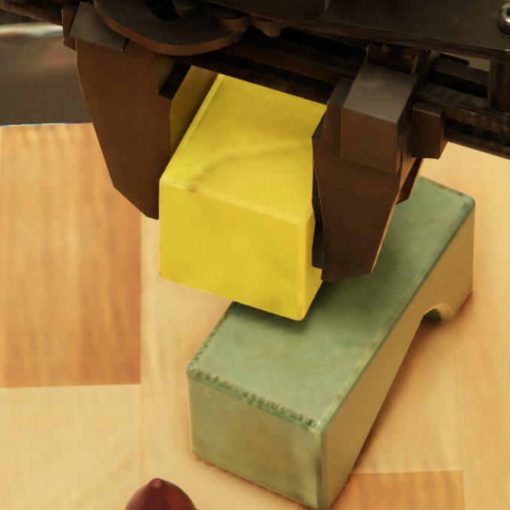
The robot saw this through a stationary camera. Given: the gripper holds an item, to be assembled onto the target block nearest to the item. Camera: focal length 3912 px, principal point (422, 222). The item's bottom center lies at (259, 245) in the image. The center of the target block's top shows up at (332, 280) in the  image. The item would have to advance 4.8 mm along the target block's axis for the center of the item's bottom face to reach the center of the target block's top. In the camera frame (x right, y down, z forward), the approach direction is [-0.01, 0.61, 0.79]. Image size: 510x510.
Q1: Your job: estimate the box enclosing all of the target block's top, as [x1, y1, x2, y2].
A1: [181, 138, 478, 430]
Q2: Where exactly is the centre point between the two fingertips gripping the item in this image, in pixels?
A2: (260, 207)
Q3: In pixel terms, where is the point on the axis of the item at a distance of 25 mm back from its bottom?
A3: (258, 157)
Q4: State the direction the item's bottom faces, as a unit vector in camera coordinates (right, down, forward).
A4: [-0.03, 0.65, 0.76]
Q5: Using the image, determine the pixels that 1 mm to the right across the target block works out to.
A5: 5.4
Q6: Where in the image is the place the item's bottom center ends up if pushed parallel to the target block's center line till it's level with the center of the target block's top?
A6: (259, 261)
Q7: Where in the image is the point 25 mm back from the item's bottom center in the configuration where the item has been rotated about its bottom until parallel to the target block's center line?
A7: (255, 162)
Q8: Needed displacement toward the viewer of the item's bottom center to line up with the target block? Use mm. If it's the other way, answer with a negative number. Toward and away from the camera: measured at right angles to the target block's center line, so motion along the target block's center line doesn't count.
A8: 5
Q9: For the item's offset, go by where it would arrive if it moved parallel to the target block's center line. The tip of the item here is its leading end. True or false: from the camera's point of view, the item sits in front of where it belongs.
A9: False
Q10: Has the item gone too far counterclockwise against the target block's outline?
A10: Yes
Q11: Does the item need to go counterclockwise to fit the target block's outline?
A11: No
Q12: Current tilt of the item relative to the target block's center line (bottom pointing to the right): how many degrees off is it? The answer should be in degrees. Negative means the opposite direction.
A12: -1
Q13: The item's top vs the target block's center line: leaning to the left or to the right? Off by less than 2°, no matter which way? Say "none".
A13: none
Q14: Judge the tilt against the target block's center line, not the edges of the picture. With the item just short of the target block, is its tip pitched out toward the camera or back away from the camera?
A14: Out toward the camera
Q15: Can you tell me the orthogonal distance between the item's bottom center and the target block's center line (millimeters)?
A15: 14 mm
